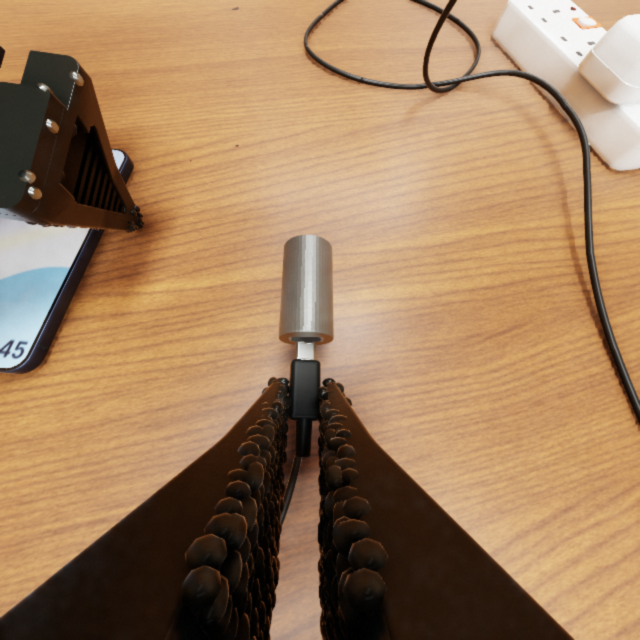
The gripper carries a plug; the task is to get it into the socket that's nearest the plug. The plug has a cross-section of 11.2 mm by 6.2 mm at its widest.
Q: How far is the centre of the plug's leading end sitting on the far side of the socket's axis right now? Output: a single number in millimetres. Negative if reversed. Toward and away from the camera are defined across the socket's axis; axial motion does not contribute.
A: 2
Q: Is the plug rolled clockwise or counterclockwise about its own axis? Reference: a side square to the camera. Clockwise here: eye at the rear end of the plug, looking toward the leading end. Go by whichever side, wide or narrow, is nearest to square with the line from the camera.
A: clockwise
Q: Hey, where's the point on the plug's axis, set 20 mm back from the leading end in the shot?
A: [304, 394]
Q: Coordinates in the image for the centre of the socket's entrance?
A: [306, 339]
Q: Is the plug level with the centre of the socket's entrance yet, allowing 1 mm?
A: yes
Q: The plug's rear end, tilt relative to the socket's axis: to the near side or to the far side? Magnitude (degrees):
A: 5° to the near side
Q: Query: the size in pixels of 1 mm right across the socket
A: 2.6
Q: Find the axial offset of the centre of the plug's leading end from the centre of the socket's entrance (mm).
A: 1
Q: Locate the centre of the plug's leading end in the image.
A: [305, 341]
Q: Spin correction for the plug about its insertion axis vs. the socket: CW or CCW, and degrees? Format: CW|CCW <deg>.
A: CCW 12
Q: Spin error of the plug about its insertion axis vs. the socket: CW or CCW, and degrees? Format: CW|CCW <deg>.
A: CW 12
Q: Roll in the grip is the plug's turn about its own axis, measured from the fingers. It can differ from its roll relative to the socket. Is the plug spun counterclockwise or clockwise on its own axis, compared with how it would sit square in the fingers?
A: clockwise
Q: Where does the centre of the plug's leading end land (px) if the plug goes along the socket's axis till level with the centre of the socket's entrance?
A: [305, 340]
